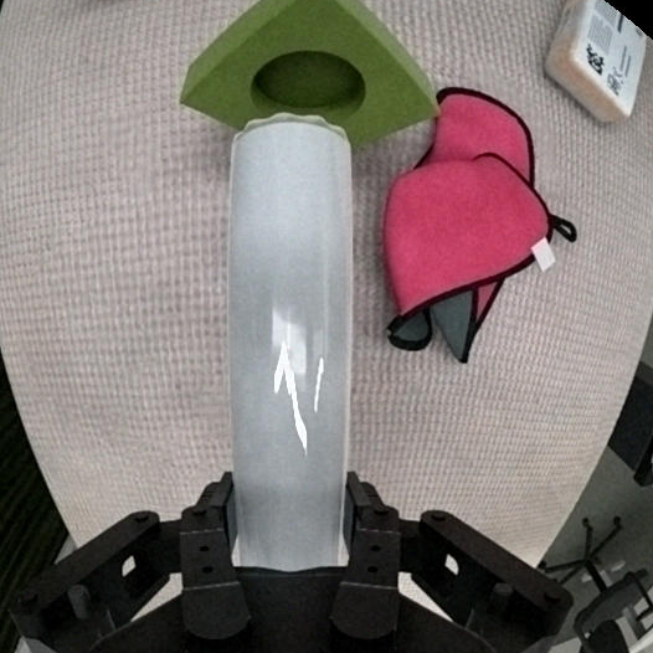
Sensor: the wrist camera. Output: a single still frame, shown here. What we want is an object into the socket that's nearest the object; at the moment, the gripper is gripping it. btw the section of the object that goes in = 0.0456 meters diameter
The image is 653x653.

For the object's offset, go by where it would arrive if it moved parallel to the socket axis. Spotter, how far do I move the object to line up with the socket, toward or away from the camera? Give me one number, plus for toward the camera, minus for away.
-3.1 mm
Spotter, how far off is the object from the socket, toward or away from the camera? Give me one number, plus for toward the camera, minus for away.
+3.1 mm
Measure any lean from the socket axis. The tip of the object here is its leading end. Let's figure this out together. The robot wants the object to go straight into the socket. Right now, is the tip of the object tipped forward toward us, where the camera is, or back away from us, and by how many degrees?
Forward toward us, 14 degrees.
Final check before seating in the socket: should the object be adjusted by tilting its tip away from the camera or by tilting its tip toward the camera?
It should be adjusted by tilting its tip 14° away from the camera.
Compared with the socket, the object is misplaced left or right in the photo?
Left
